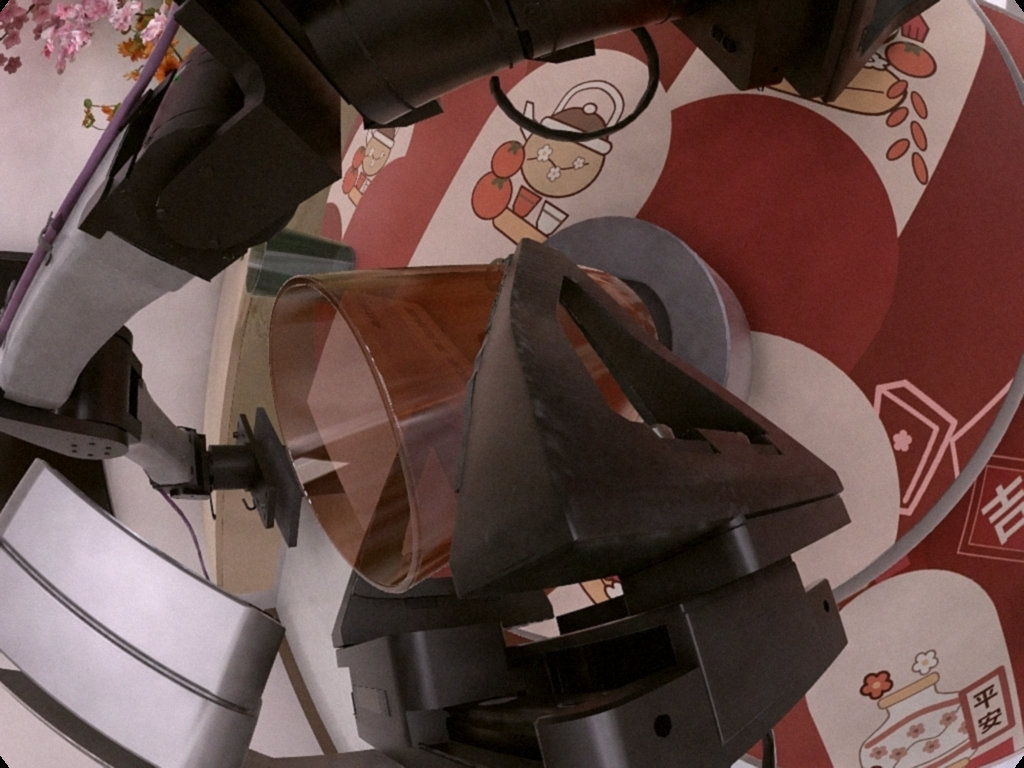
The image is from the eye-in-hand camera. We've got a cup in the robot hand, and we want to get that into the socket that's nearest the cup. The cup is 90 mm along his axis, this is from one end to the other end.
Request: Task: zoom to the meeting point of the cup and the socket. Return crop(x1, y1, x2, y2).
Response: crop(270, 100, 880, 710)
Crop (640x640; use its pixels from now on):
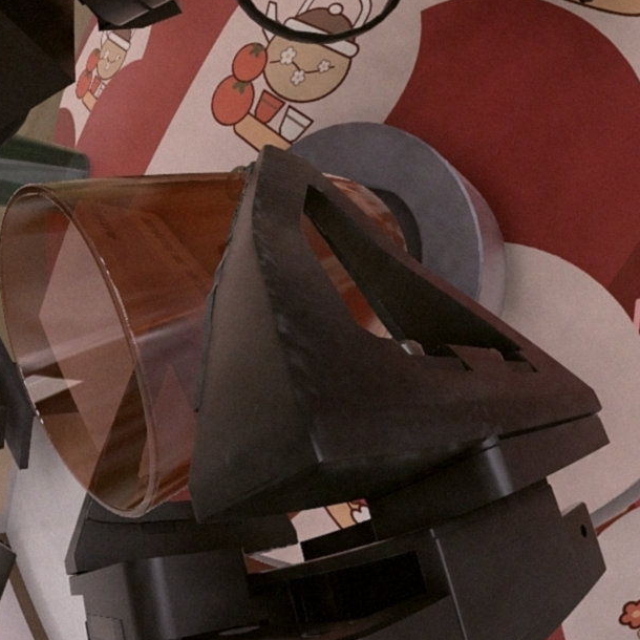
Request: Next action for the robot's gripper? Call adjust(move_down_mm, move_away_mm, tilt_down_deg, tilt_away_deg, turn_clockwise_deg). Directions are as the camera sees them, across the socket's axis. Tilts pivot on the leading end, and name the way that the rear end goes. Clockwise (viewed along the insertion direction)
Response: adjust(-2.0, 3.7, -16, 1, 0)
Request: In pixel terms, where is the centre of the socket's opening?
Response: (333, 266)
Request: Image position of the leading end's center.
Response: (320, 269)
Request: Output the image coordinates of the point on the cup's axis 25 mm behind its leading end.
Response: (270, 286)
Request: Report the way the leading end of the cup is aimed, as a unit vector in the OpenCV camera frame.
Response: [0.68, -0.24, 0.70]
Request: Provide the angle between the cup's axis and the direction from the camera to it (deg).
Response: 37
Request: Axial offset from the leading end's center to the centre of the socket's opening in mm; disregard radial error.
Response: 12.9 mm
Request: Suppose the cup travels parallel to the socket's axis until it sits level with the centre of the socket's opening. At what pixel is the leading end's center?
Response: (341, 273)
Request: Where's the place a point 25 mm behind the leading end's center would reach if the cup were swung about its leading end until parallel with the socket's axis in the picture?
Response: (270, 261)
